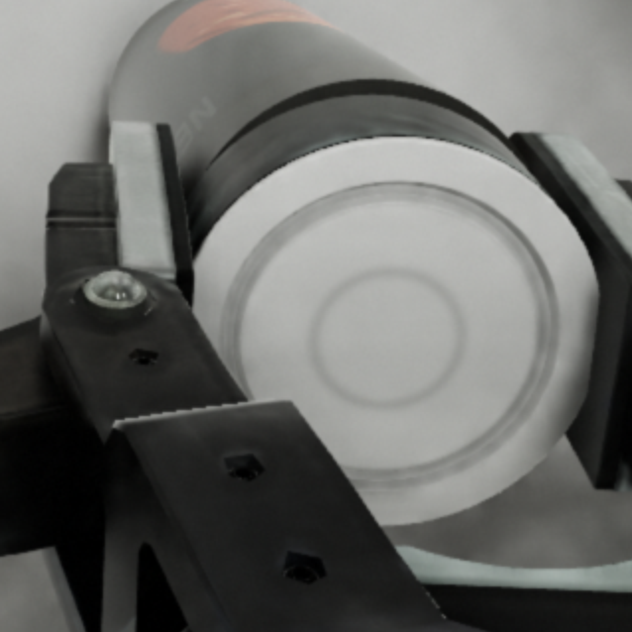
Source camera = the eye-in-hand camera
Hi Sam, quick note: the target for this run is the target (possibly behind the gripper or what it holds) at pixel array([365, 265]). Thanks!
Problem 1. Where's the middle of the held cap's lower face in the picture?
[359, 280]
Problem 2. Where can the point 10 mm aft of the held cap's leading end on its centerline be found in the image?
[381, 326]
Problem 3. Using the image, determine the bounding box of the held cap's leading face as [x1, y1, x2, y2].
[163, 94, 556, 455]
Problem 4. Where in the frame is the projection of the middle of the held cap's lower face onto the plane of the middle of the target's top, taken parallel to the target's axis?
[349, 268]
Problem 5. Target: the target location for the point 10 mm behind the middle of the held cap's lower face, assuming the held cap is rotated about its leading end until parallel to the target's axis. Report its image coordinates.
[386, 313]
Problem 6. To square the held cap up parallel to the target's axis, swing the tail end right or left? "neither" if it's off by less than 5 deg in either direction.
neither
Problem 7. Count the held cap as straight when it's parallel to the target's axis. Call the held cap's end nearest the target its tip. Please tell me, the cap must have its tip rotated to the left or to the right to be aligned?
To the left.
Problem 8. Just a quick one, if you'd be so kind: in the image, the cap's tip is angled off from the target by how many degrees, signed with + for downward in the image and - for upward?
-7°
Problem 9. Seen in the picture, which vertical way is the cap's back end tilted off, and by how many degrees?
Down, 7°
